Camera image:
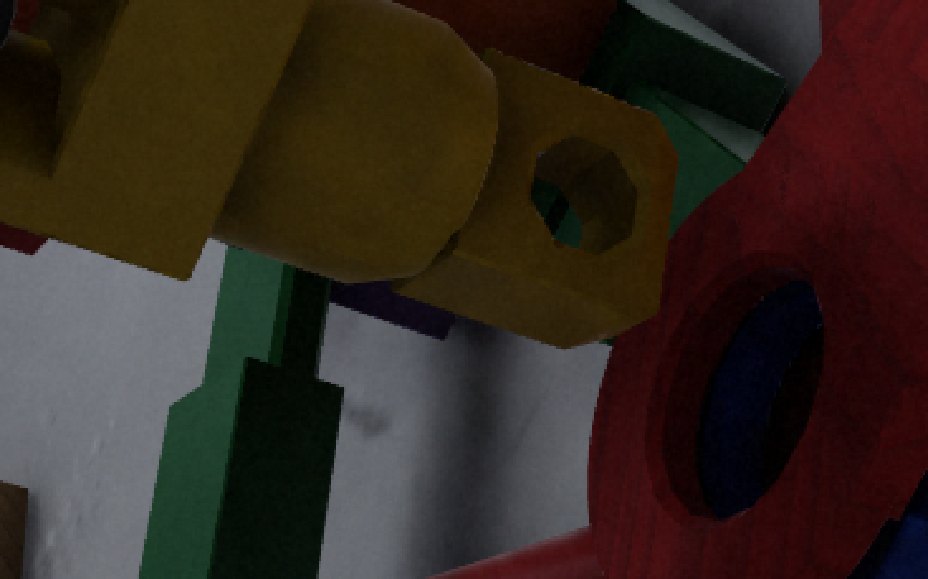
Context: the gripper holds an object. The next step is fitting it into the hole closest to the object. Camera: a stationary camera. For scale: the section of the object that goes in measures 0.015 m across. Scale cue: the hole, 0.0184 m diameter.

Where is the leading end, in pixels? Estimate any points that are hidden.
(647, 245)

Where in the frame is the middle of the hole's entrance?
(731, 387)

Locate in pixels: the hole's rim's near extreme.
(804, 417)

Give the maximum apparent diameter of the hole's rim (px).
275

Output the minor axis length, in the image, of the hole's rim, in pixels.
149

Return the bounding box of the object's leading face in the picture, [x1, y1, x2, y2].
[607, 140, 688, 350]

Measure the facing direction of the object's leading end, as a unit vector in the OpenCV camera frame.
[0.81, 0.33, 0.48]

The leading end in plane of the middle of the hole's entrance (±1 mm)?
No

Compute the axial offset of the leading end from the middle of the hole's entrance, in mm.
9.8

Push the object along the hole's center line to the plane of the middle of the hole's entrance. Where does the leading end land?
(759, 289)

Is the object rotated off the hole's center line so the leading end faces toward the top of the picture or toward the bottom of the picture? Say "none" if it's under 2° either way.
none

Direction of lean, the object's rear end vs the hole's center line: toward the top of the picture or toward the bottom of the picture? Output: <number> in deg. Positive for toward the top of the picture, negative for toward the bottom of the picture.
-1

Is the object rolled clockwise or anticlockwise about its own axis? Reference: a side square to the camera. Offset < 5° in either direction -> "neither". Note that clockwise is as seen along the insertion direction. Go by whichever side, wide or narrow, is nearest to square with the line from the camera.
Anticlockwise

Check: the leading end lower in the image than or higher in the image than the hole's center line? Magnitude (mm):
7.1 mm higher

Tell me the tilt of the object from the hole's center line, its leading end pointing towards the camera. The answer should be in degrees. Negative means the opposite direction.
4

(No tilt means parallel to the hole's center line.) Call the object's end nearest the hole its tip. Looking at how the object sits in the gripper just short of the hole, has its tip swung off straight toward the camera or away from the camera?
Its tip has swung 4° toward the camera.

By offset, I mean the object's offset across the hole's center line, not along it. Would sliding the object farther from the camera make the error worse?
Yes
